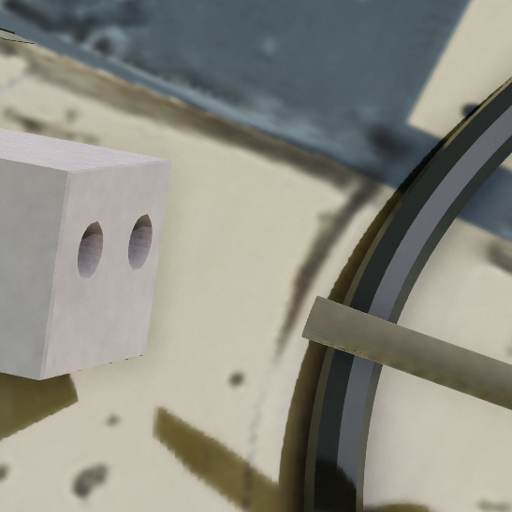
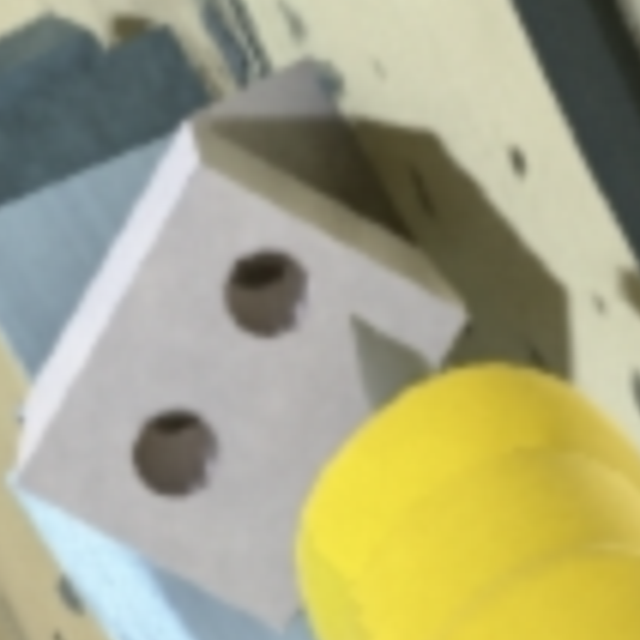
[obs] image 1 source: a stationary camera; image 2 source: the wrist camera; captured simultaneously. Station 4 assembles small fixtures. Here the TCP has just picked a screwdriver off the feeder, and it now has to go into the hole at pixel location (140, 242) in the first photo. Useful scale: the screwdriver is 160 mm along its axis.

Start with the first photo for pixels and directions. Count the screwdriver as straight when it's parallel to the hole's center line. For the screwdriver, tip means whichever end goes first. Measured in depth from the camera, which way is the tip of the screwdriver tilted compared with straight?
Away from the camera
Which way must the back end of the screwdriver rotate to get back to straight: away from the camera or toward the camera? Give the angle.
Away from the camera, 4°
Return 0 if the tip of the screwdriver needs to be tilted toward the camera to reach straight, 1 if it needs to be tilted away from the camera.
0
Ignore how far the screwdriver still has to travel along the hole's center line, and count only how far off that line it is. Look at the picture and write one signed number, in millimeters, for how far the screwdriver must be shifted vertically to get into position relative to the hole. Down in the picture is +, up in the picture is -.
-6 mm
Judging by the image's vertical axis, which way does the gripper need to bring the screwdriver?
Up
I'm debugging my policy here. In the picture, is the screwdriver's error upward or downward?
Downward
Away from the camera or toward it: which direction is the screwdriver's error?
Away from the camera.
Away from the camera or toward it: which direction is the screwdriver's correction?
Toward the camera.
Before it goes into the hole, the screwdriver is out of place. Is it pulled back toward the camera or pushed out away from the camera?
Pushed out
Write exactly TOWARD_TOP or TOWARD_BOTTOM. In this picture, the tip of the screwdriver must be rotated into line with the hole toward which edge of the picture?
TOWARD_BOTTOM
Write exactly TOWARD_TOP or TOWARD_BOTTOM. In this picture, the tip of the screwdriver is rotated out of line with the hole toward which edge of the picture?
TOWARD_TOP
